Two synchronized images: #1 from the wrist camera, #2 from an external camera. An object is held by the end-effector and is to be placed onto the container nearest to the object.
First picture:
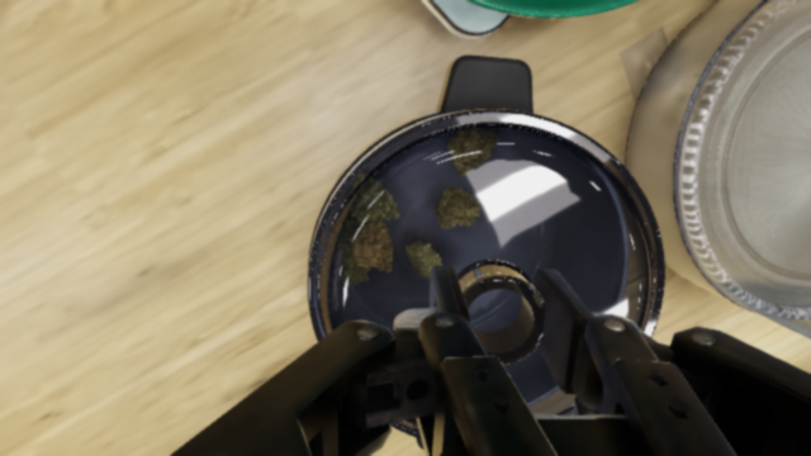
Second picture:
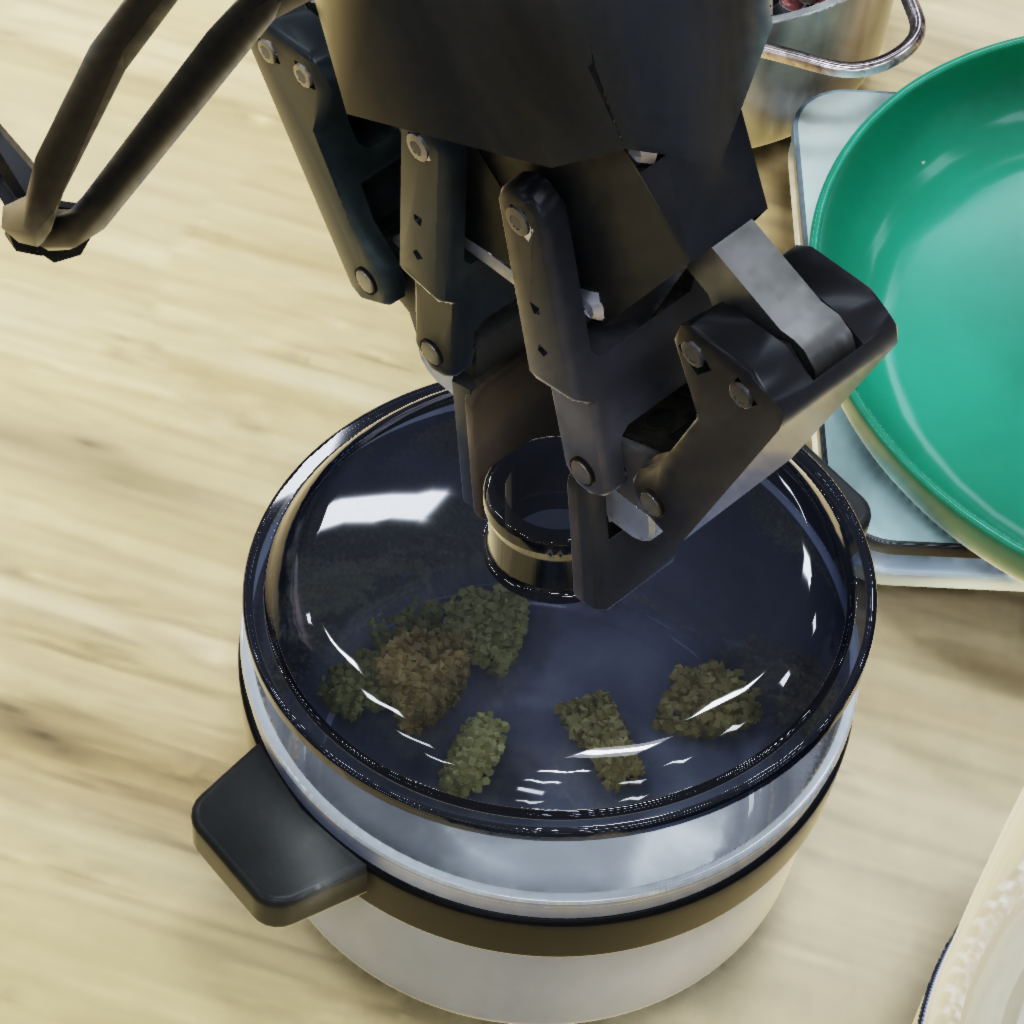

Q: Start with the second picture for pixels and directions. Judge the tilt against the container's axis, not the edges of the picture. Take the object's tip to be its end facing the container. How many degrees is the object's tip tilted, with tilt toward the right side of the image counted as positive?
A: 5°
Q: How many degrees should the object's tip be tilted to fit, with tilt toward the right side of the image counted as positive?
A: -5°
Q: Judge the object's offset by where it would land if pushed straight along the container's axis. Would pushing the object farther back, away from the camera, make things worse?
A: Yes
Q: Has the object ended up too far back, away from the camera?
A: Yes
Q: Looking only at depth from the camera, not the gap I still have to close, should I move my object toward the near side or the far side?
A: Toward the near side.
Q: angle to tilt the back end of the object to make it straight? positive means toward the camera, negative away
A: +6°
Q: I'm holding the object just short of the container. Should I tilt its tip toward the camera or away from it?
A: Away from the camera.
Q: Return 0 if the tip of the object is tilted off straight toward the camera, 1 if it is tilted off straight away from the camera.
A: 0
